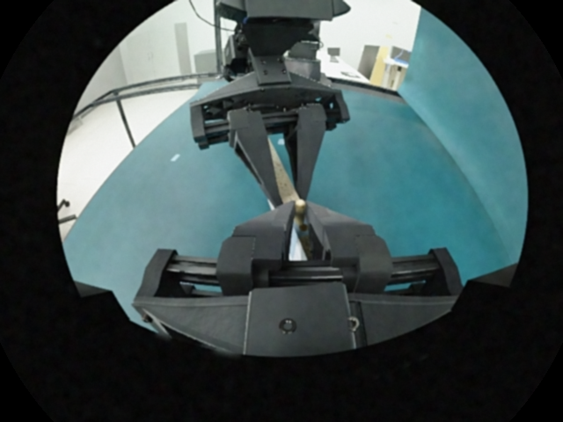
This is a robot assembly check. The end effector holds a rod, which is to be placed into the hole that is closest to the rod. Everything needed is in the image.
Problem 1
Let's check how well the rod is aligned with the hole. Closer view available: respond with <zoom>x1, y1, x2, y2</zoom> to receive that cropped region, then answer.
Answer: <zoom>250, 170, 350, 270</zoom>
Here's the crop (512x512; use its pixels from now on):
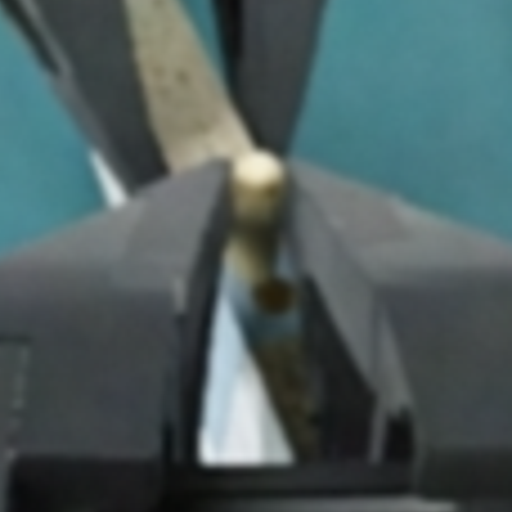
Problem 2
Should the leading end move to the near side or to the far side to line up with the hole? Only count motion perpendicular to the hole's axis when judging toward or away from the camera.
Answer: near side
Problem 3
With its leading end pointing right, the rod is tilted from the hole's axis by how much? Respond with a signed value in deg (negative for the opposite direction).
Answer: +4
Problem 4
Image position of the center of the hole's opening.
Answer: (274, 294)
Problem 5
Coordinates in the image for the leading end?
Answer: (254, 269)
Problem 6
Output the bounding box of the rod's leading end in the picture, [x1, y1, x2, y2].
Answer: [230, 250, 277, 288]
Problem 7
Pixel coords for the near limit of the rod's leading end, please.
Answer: (250, 288)
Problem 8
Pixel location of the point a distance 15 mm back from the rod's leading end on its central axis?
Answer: (256, 211)
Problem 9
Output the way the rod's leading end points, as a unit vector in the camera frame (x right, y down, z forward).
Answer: [0.04, 0.64, 0.77]
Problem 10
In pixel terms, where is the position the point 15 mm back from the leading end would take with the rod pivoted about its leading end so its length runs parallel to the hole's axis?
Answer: (263, 210)
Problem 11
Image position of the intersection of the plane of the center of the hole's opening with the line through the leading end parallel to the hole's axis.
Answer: (253, 274)
